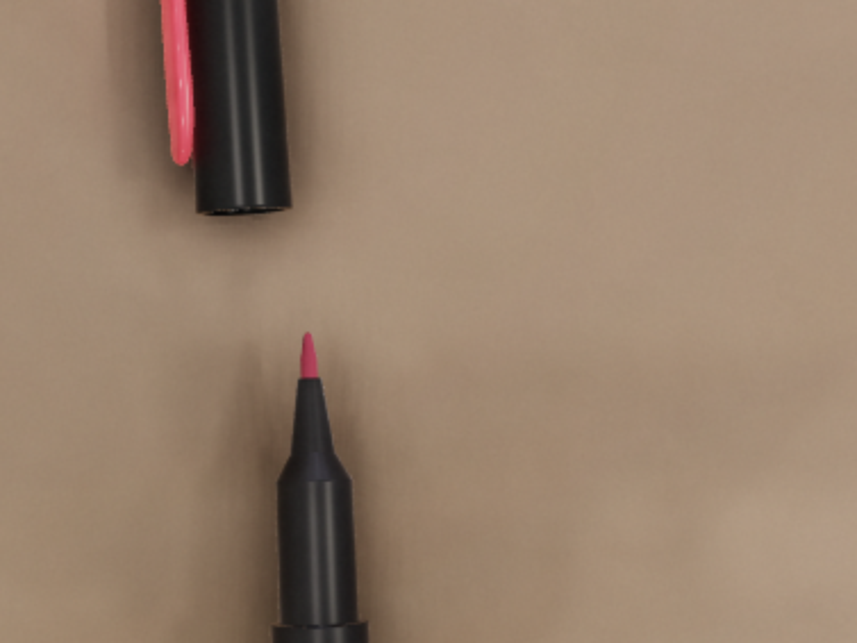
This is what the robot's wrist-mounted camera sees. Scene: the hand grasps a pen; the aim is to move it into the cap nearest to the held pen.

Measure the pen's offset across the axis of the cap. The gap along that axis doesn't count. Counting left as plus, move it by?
6.1 mm
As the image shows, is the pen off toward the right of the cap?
Yes
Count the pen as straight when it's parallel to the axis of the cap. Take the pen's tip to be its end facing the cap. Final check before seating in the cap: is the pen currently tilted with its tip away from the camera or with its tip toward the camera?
It is tilted with its tip 6° away from the camera.
